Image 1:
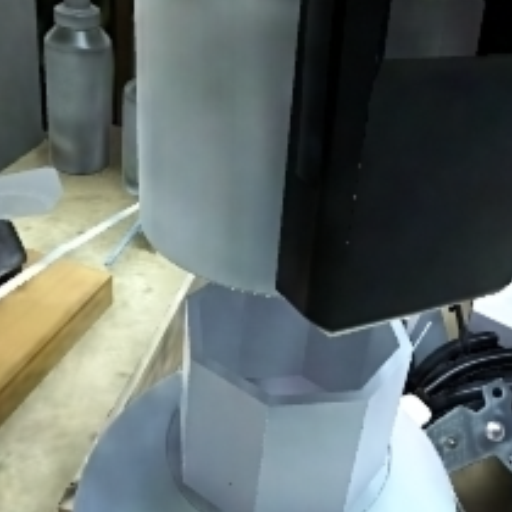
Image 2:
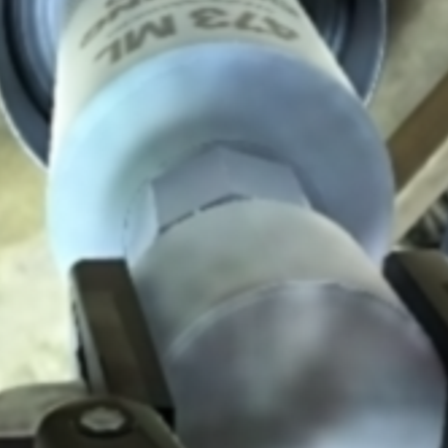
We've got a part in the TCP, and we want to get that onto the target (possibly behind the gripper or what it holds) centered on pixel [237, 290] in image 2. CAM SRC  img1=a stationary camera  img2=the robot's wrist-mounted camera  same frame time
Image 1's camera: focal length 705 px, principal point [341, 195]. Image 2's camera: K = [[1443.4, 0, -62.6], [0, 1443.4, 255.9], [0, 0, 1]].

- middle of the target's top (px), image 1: [298, 322]
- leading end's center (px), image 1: [301, 216]
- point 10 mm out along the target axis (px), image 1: [310, 251]
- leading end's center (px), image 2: [246, 325]
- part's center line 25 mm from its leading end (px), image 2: [295, 424]
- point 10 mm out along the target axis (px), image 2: [245, 322]
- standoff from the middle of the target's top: 15 mm
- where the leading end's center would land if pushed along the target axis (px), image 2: [234, 276]
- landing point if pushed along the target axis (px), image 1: [285, 328]
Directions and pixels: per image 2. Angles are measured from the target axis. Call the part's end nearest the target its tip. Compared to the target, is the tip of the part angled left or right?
Left.
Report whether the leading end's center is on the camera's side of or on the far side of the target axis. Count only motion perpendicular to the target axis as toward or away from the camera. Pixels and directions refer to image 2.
camera's side
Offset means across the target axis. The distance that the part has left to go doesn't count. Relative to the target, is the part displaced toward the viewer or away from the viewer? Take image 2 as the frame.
Toward the viewer
